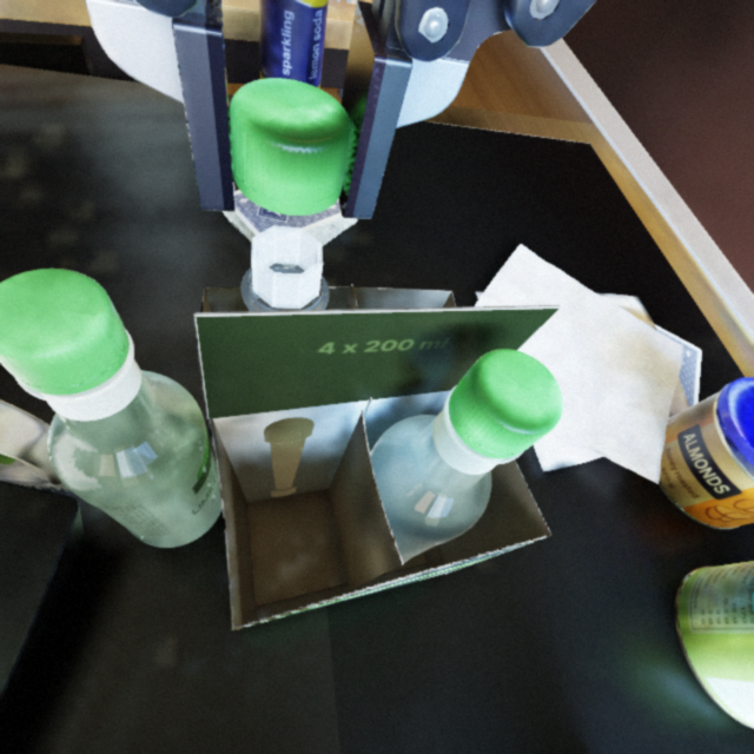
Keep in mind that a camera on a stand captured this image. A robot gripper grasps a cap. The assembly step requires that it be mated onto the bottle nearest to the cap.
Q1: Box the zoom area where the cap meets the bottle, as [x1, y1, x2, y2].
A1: [190, 100, 450, 360]
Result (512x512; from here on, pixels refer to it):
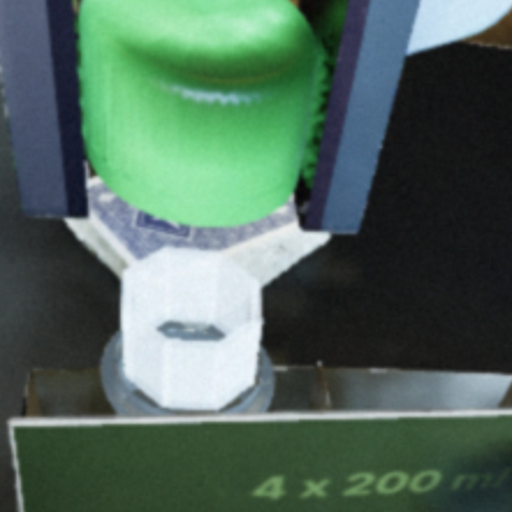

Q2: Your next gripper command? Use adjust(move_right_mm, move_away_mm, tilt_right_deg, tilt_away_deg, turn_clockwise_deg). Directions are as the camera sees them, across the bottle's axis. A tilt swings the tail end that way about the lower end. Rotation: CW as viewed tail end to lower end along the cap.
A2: adjust(0.6, -4.2, 0, 1, 0)
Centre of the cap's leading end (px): (195, 156)
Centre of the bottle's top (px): (193, 296)
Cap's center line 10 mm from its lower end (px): (199, 78)
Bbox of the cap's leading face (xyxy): [87, 90, 298, 228]
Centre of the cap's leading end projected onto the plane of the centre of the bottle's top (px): (190, 274)
